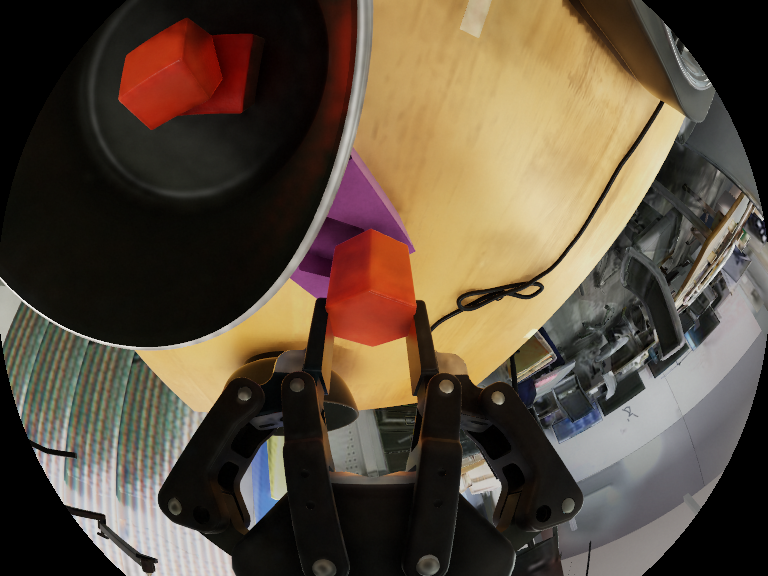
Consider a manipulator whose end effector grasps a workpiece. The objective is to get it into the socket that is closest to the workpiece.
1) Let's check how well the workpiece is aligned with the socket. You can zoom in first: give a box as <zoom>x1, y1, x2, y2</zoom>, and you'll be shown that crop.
<zoom>260, 120, 500, 360</zoom>
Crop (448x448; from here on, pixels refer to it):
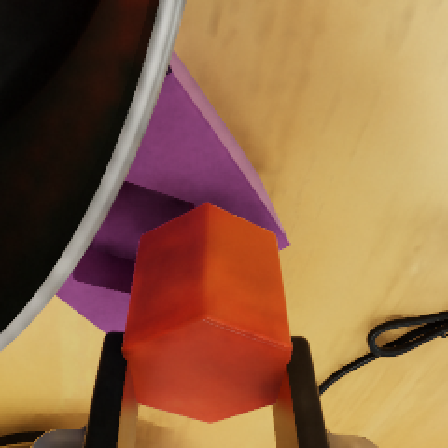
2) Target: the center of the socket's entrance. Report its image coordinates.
[130, 243]
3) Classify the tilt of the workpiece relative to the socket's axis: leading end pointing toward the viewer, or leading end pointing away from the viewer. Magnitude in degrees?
1 degree away
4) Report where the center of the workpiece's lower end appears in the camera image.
[208, 262]
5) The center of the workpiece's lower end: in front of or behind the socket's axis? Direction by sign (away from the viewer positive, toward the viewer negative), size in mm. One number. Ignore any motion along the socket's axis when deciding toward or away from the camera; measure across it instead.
5.6
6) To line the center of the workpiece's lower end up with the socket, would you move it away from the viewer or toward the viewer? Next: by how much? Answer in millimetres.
5.6 mm toward
